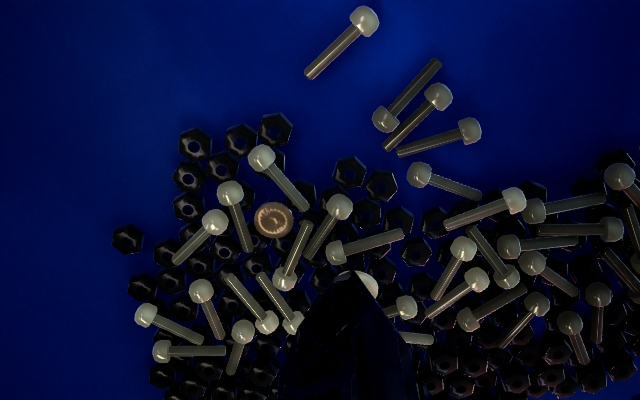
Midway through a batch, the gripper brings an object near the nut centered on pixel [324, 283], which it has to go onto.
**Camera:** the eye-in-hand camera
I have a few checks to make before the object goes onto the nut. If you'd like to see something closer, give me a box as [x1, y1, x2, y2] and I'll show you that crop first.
[270, 190, 430, 350]
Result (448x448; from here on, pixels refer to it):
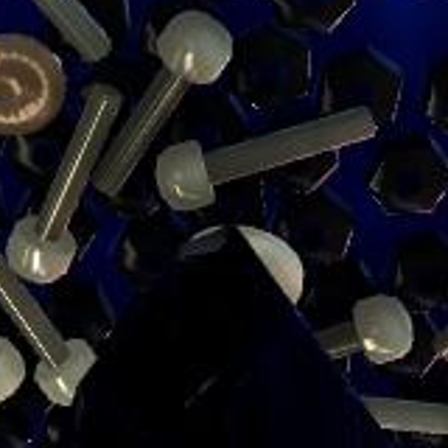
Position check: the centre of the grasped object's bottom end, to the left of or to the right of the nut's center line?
Right
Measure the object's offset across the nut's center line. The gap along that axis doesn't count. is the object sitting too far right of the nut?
yes
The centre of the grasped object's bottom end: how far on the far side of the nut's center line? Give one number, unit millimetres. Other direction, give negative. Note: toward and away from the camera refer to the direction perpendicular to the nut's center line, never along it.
-1
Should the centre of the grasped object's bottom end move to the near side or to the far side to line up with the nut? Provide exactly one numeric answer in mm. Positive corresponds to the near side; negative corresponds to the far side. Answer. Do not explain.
-1
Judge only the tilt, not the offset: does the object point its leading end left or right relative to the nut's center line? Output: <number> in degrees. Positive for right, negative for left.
11.4
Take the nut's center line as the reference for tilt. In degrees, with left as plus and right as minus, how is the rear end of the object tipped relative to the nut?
+11.4°
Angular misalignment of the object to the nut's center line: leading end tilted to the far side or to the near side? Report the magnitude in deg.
Near side, 13.9°
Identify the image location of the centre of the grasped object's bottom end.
(241, 267)
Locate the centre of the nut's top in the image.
(153, 260)
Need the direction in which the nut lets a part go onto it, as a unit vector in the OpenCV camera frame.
[0.01, -0.44, 0.90]
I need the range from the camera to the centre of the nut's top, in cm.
14.7 cm
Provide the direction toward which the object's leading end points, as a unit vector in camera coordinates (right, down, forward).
[0.19, -0.64, 0.74]
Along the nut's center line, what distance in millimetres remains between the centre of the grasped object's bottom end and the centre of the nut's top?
4 mm
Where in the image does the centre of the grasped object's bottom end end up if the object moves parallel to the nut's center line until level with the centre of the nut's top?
(240, 245)
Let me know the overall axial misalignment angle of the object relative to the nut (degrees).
17.9°
